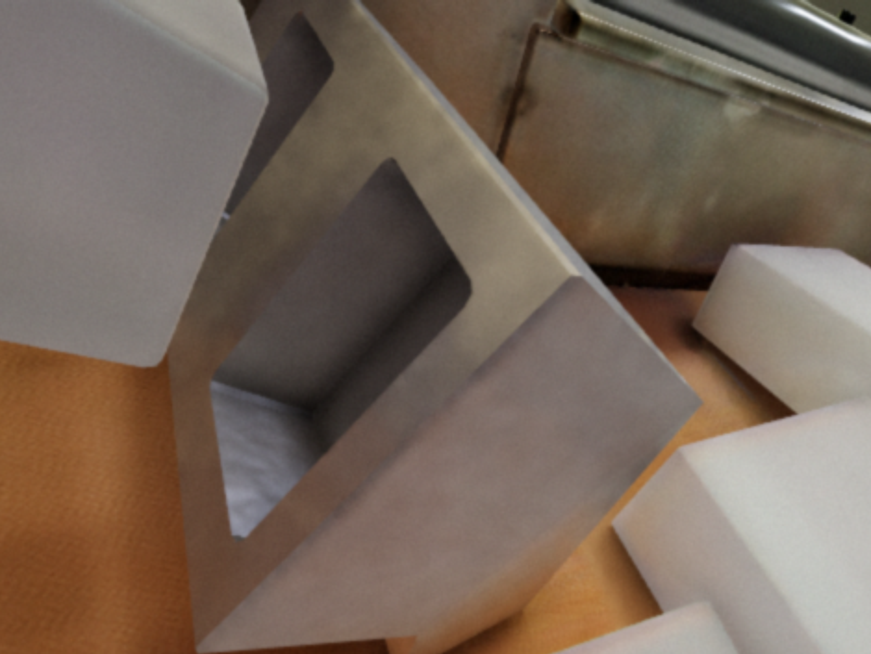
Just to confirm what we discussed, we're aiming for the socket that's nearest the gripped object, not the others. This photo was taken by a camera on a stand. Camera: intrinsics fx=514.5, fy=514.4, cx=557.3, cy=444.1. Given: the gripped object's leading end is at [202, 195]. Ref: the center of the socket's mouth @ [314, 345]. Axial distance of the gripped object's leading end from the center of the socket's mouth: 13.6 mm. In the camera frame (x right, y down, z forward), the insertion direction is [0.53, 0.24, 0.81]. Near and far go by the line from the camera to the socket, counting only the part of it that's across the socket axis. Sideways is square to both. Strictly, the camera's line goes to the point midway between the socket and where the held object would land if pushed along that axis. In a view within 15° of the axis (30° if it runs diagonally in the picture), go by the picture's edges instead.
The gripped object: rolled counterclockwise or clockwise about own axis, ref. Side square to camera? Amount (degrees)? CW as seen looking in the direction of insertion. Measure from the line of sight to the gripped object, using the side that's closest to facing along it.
Clockwise, 27.0°
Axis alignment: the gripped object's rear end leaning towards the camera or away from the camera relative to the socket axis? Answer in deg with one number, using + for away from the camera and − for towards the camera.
5.3
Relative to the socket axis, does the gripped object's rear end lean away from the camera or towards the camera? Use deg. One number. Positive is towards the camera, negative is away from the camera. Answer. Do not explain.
-5.3
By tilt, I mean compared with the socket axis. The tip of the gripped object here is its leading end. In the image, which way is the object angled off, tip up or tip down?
Tip up
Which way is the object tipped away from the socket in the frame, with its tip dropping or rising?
rising
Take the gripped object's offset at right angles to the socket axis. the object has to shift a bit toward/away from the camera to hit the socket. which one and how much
toward, 19.6 mm
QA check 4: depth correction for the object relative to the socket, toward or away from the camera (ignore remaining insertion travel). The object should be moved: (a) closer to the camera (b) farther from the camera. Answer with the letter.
a
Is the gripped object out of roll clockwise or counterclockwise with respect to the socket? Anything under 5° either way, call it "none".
none
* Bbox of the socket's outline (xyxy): [208, 151, 478, 549]
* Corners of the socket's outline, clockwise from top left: [390, 151], [478, 292], [234, 549], [208, 380]
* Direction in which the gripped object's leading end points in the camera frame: [0.66, 0.13, 0.74]
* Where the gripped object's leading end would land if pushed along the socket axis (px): [292, 248]
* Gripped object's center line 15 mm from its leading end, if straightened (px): [63, 115]
